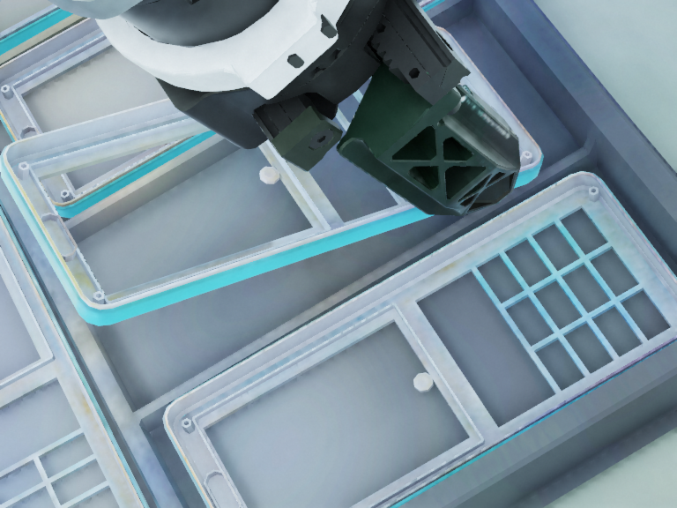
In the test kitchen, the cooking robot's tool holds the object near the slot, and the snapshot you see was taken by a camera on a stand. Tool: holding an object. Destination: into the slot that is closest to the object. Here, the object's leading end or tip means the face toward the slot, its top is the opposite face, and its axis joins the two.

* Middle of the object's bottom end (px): x=277, y=174
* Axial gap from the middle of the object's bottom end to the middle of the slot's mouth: 28 mm
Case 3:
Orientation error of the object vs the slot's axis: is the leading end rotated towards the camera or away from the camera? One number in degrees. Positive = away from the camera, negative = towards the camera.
-5
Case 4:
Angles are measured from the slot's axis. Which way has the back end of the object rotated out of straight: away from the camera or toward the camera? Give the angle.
Away from the camera, 5°
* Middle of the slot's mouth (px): x=309, y=193
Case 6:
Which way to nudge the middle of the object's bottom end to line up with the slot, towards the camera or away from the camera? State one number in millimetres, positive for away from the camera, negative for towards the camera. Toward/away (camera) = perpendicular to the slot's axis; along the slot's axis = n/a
9
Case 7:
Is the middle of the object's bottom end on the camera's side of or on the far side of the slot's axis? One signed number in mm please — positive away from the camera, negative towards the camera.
-9
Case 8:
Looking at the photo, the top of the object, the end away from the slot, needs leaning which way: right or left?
left
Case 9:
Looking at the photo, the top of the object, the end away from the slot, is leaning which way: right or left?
right
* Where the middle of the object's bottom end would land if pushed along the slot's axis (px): x=297, y=227
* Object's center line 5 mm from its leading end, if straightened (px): x=273, y=164
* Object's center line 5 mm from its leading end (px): x=280, y=161
